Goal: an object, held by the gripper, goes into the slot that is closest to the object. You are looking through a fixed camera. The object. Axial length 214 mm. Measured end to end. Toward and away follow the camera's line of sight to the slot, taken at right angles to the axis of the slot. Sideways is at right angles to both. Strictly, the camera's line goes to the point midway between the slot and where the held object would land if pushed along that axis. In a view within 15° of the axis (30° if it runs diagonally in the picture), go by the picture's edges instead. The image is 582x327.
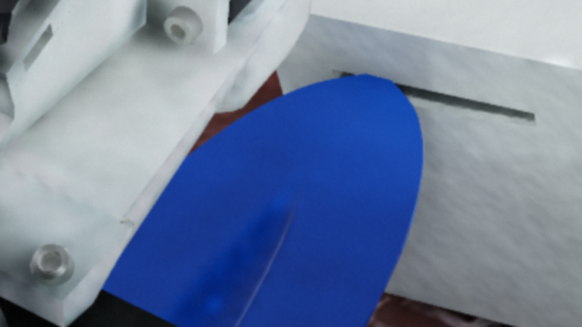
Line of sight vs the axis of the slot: 53 degrees
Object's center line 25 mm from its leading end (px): [314, 166]
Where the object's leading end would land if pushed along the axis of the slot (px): [382, 73]
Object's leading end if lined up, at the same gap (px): [429, 106]
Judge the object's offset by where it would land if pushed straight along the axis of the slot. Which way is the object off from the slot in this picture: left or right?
left
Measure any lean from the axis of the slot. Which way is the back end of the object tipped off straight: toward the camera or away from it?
The back end is tipped away from the camera.
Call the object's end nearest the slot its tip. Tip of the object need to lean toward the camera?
No
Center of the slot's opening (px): [433, 101]
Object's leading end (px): [378, 78]
